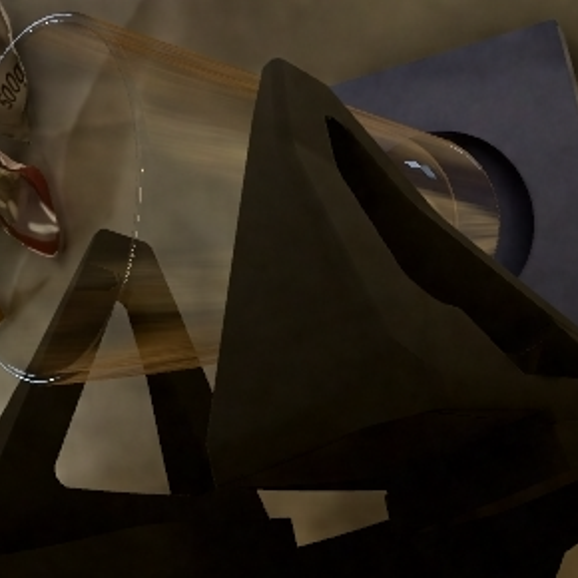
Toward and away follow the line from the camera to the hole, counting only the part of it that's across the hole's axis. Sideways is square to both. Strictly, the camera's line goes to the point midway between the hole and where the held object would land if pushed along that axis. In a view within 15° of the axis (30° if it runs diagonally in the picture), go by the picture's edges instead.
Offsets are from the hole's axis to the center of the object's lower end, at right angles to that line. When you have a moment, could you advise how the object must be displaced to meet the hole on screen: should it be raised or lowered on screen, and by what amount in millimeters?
Lowered, 2 mm
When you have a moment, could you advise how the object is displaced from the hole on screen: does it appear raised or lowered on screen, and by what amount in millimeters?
Raised, 2 mm
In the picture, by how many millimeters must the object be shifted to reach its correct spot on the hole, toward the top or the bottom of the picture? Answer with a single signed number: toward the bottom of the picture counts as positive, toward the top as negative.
+2 mm
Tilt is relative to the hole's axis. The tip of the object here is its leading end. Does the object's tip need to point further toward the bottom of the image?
No
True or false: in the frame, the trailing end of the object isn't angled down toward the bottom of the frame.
True
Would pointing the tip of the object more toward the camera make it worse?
Yes
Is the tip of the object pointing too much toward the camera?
Yes
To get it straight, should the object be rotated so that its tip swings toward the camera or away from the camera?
Away from the camera
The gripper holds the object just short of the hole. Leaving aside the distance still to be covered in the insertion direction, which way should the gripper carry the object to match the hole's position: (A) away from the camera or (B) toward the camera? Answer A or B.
B
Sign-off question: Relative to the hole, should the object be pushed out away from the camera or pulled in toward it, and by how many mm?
In toward the camera, 6 mm
